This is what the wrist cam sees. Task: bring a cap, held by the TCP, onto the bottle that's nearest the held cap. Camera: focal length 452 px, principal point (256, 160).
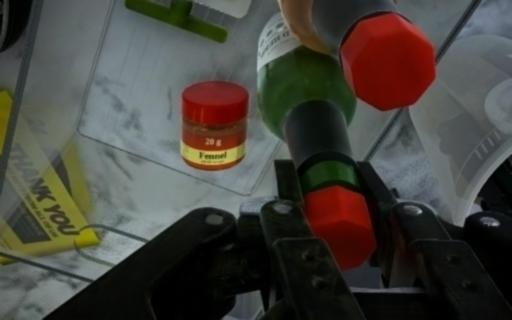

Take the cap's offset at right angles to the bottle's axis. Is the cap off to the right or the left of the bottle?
It's off to the left.
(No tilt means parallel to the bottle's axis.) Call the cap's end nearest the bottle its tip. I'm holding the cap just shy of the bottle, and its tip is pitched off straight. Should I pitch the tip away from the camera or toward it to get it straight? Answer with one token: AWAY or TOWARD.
AWAY
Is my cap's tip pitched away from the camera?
No.
